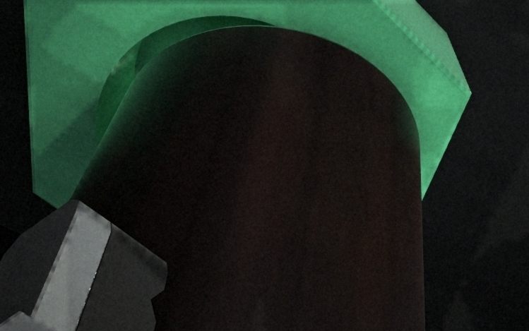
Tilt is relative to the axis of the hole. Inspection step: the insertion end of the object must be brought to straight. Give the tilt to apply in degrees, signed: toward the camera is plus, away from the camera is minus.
-14°
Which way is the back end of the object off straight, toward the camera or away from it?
Away from the camera, by 14°.
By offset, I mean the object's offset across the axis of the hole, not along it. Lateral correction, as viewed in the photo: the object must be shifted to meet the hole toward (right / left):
Left
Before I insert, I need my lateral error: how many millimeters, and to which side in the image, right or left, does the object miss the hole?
11 mm, right
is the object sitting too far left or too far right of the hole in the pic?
too far right
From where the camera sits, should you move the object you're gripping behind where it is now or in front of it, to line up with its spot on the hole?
Behind
